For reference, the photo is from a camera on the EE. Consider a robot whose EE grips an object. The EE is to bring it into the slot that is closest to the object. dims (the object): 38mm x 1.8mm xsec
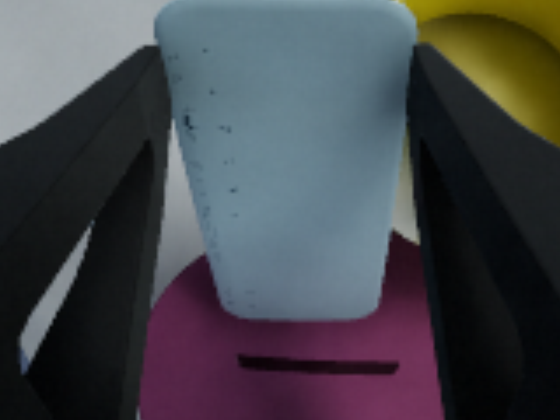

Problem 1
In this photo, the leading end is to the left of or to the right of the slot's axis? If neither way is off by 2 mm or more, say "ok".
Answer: Left
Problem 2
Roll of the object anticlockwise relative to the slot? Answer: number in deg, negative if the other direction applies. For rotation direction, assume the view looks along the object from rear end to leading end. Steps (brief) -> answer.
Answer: Across its leading end, its midline runs from (239, 317) to (361, 318)
Matched to the slot, that would run from (239, 314) to (361, 322)
So it's rolled about 4° anticlockwise
=> 4
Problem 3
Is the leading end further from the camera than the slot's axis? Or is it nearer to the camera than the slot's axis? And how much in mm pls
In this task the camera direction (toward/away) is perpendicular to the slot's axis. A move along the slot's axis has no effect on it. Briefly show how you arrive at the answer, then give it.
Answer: Leading end at (300, 319), slot at (317, 366)
Gap along the axis ≈ 0.7 mm
Pushed straight in, it lands at (300, 320)
Its miss has a component of 47.9 px further from the camera
Scale that way ≈ 3.51 px/mm
Offset = 47.9 / 3.51 = 13.6 mm
=> 13.6 mm further
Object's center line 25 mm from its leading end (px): (297, 282)
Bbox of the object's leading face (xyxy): [238, 315, 361, 322]
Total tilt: 1°
